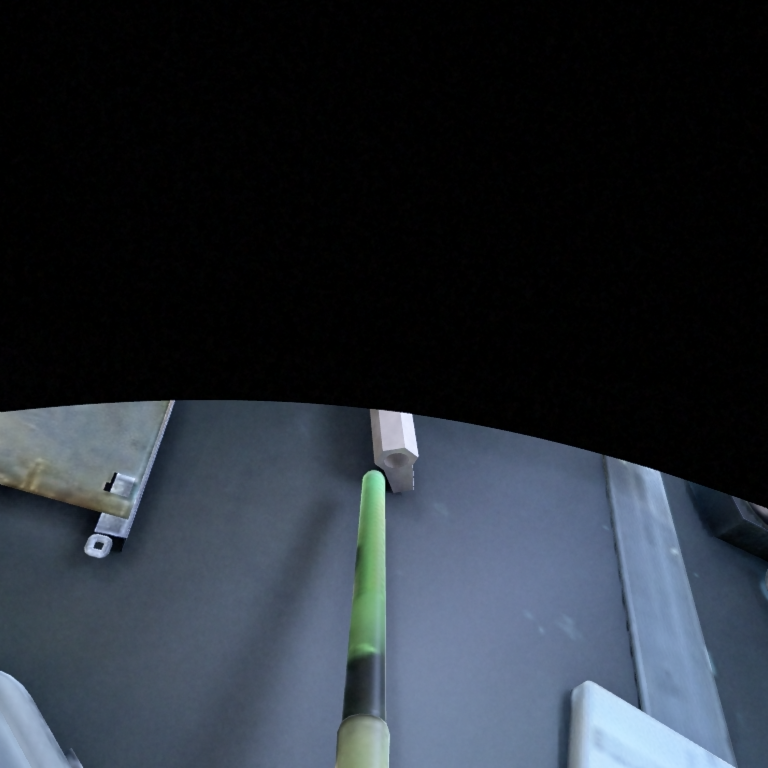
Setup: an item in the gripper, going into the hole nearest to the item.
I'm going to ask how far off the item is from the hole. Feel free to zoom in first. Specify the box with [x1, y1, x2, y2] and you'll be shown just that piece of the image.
[300, 430, 430, 560]
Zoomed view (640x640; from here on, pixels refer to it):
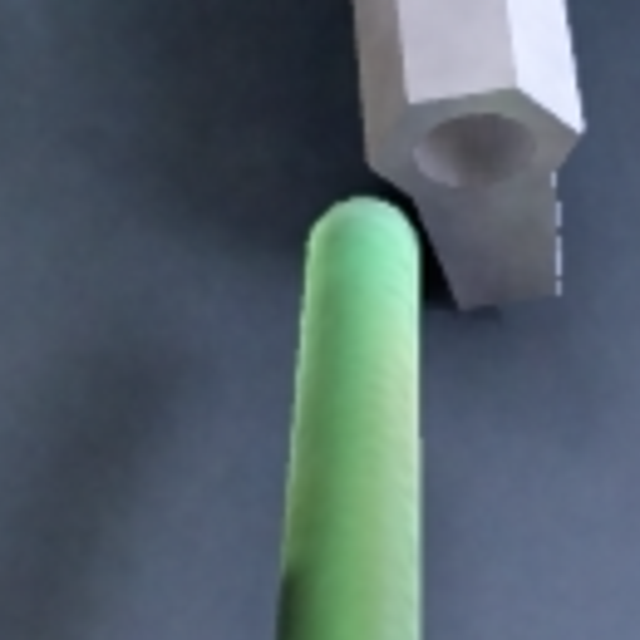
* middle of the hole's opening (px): (475, 151)
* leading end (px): (364, 230)
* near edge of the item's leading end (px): (360, 189)
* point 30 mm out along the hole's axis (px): (518, 502)
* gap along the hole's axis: 8 mm
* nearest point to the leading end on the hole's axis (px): (485, 232)
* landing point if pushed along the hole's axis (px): (357, 148)
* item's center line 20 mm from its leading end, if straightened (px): (384, 470)
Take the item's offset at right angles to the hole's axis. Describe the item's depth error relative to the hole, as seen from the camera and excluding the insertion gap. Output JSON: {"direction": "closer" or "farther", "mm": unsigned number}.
{"direction": "closer", "mm": 2}
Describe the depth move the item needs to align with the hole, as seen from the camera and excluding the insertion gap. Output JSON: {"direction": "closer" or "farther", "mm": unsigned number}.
{"direction": "farther", "mm": 2}
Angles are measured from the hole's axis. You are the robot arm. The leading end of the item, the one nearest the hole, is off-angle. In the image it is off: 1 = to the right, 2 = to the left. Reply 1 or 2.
1
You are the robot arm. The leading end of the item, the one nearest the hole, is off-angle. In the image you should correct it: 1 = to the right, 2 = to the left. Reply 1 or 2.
2
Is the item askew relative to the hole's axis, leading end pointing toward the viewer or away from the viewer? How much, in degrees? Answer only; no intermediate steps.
18° away
